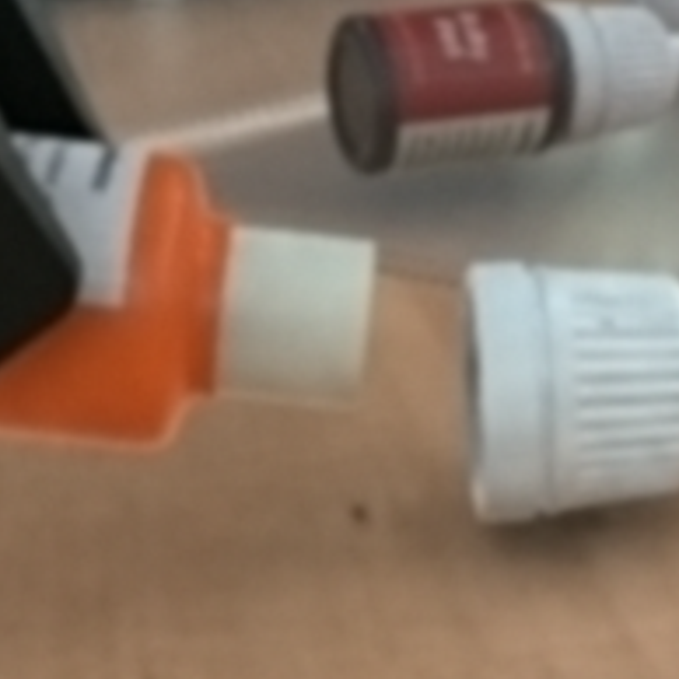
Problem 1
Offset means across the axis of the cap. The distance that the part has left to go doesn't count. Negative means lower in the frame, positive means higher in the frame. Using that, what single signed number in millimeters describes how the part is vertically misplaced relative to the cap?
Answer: +4.7 mm
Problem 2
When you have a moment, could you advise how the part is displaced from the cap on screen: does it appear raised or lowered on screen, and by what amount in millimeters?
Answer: Raised, 4.7 mm
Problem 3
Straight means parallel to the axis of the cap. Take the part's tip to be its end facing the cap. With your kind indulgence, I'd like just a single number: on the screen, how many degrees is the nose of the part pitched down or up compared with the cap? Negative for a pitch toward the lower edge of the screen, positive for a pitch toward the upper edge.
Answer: -9°
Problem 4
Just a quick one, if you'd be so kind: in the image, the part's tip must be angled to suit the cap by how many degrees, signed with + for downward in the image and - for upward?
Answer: -9°
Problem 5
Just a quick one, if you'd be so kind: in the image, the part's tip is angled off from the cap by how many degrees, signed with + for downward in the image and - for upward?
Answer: +9°
